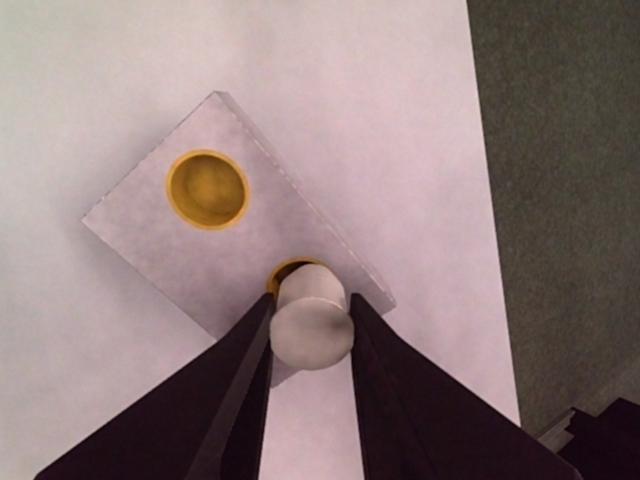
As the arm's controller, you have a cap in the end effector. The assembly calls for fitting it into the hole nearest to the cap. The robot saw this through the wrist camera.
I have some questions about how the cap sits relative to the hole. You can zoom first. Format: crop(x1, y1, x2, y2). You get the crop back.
crop(220, 230, 360, 370)
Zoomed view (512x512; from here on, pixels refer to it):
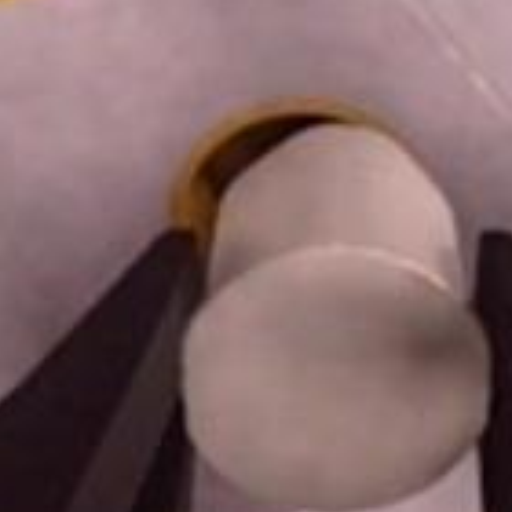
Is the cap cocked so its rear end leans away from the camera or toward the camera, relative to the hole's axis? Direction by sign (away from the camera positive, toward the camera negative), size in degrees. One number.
-0.9
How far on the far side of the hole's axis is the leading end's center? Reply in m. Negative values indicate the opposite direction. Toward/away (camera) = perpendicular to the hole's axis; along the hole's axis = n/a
0.000
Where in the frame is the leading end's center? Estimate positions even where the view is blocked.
(335, 232)
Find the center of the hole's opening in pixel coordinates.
(302, 220)
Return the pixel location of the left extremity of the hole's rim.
(182, 219)
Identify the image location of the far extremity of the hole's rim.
(301, 320)
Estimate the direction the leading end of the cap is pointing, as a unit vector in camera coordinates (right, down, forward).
[-0.02, -0.36, 0.93]
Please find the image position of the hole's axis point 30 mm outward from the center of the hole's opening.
(294, 404)
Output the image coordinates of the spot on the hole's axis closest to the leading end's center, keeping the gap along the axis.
(301, 231)
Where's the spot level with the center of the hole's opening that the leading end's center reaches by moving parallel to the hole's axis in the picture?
(335, 220)
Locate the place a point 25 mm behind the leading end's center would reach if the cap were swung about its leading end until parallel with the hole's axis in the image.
(337, 384)
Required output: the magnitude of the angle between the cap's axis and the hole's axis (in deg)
1.1°
